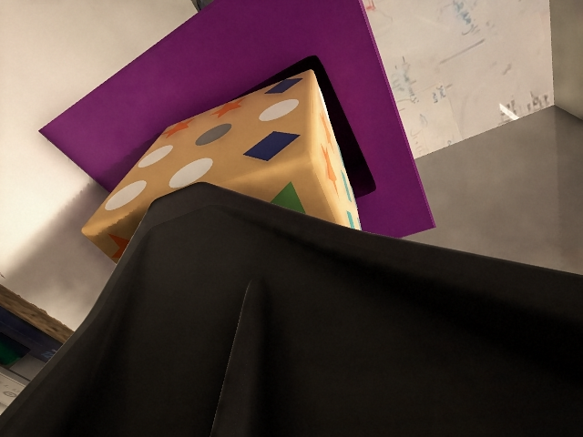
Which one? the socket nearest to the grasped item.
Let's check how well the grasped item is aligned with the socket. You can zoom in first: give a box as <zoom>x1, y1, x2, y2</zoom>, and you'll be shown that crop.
<zoom>130, 0, 490, 360</zoom>
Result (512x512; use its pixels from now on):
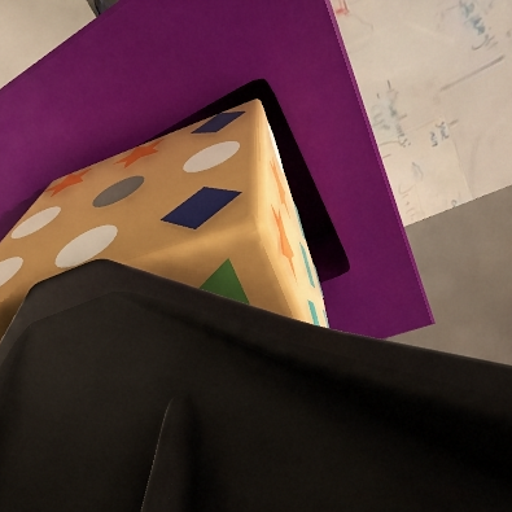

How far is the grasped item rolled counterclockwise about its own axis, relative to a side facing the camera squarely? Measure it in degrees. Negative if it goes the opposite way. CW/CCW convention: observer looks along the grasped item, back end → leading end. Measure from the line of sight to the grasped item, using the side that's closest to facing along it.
33

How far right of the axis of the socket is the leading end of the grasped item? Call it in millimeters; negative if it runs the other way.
-5

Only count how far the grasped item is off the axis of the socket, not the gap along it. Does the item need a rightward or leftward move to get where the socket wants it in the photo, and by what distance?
Rightward, 5 mm

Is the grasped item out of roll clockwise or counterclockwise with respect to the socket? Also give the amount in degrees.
clockwise, 7 degrees

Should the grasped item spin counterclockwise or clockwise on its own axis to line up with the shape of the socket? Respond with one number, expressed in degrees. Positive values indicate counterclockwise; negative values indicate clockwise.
7

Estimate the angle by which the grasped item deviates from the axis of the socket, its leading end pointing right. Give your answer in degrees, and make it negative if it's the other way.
-1

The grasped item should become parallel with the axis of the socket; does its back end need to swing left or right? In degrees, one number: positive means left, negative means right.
1

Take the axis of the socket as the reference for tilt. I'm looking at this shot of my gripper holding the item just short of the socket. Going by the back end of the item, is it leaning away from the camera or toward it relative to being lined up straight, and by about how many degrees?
Toward the camera, 2°
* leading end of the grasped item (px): x=195, y=236
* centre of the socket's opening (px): x=215, y=232
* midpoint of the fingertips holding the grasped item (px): x=167, y=378
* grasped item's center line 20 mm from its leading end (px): x=188, y=278
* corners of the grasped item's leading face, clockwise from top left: x=51, y=179, x=258, y=95, x=319, y=284, x=153, y=330
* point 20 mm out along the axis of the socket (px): x=208, y=274
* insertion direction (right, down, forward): [0.06, -0.67, 0.74]
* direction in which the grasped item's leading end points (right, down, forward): [0.03, -0.65, 0.76]
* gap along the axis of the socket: 3 mm
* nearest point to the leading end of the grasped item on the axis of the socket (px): x=214, y=237
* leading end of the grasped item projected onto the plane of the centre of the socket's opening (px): x=197, y=231
